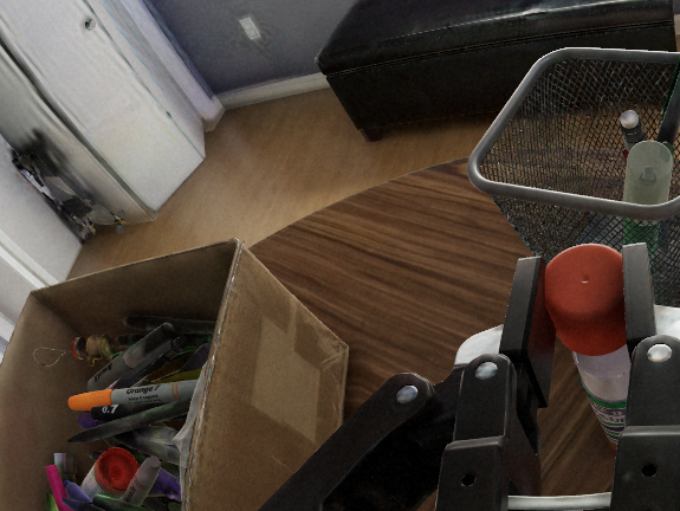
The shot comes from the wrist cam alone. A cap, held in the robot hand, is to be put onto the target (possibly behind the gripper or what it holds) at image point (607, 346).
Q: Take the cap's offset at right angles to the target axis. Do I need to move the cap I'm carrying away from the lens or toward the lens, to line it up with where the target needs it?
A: I need to move it toward the lens.

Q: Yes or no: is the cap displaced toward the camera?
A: No

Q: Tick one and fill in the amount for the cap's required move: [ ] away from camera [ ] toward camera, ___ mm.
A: Toward camera, 2.9 mm
